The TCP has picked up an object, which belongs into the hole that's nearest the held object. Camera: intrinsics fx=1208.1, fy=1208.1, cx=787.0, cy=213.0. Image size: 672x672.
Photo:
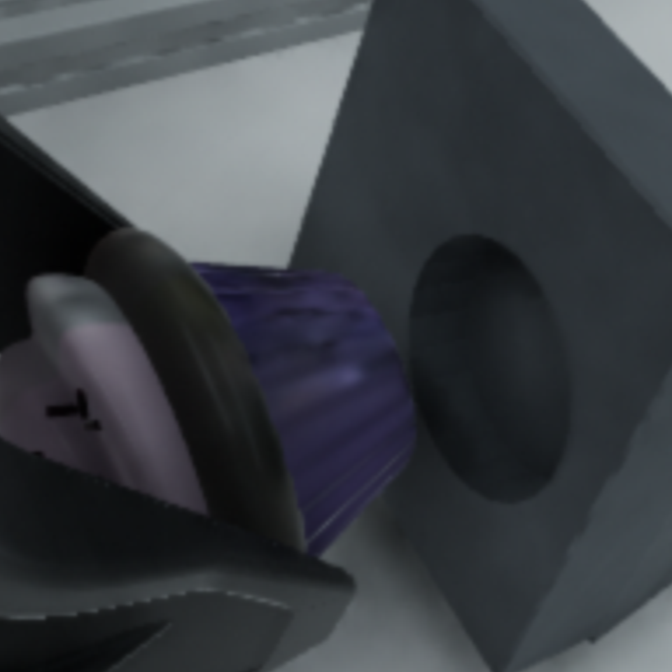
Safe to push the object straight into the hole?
Not yet. Swing the object's tail end 9° up in the image and 11° toward the camera, pivoting on its leading end. Shift the object 4 mm down in the image and 3 mm toward the camera. Then slide it straight in.
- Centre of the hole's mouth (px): (483, 369)
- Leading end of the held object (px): (371, 367)
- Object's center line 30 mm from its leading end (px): (148, 453)
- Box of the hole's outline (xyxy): [408, 233, 571, 504]
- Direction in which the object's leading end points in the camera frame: [0.73, -0.29, 0.61]
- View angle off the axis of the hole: 57°
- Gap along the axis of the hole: 16 mm
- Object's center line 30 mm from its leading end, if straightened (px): (150, 416)
